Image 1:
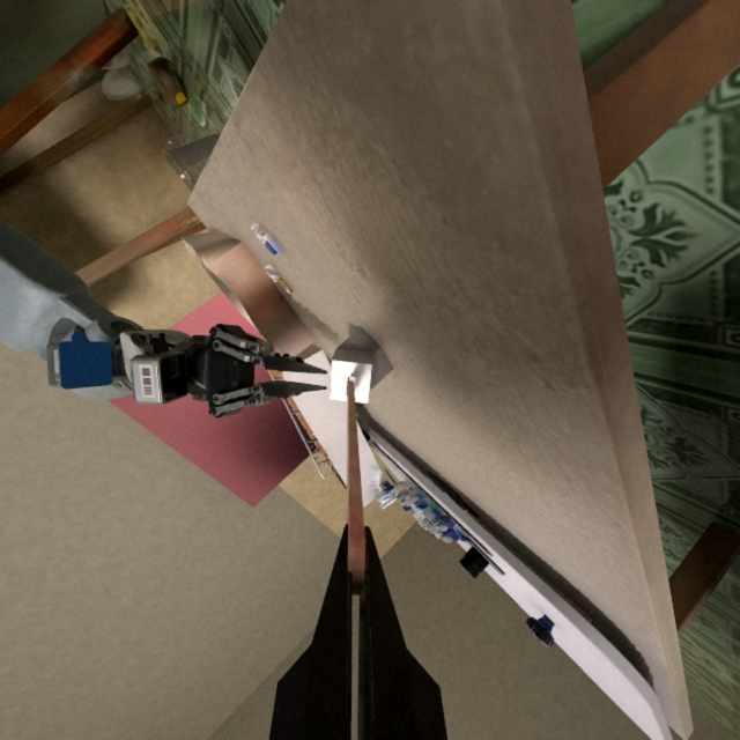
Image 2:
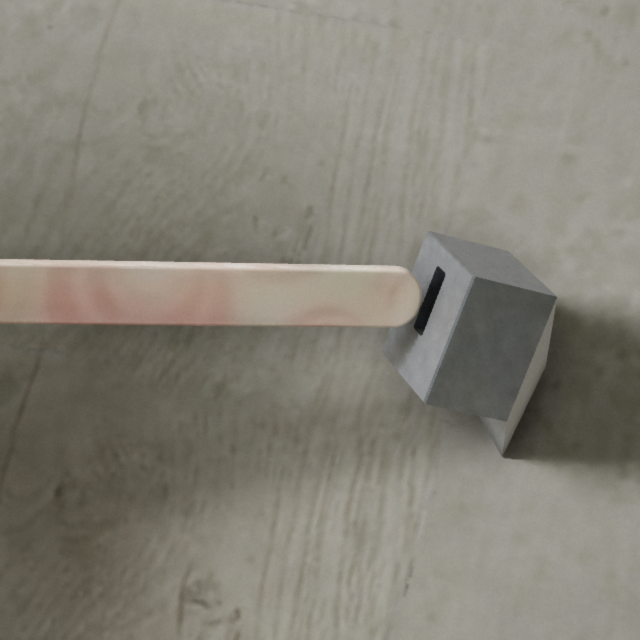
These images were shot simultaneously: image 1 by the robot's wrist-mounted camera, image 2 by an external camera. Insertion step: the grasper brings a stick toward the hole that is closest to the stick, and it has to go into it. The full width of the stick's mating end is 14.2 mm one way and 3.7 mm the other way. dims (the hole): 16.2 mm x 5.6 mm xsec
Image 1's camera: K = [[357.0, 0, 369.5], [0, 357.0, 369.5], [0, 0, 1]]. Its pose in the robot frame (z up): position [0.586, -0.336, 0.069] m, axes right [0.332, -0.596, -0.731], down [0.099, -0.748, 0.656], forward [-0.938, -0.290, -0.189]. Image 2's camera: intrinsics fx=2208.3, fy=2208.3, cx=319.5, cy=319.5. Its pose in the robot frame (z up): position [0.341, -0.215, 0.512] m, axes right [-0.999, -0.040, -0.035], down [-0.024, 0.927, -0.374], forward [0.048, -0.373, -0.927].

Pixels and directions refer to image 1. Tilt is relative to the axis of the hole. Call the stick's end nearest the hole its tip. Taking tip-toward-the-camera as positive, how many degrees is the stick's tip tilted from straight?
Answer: -15 degrees
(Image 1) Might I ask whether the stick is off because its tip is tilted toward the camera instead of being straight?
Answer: No
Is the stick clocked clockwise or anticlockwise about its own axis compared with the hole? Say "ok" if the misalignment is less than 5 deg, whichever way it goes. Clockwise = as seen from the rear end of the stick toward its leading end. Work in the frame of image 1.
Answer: ok
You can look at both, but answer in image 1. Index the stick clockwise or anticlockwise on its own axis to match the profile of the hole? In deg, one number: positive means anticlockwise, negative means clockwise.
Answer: -1
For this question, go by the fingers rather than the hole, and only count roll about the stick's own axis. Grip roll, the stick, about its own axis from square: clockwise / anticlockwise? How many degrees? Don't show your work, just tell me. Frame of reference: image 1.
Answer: Anticlockwise, 1 deg
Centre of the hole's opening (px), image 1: [350, 386]
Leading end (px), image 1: [350, 388]
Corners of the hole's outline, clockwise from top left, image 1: [347, 376], [355, 377], [353, 397], [346, 396]
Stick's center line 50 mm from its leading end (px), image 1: [350, 408]
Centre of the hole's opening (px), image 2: [429, 300]
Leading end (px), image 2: [420, 297]
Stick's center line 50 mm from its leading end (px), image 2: [207, 294]
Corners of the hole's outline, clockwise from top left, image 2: [437, 264], [446, 273], [421, 337], [413, 327]
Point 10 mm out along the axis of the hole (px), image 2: [391, 291]
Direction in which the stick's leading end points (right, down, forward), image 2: [0.97, 0.01, 0.24]
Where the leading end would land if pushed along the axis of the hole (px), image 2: [430, 299]
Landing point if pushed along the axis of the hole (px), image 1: [350, 387]
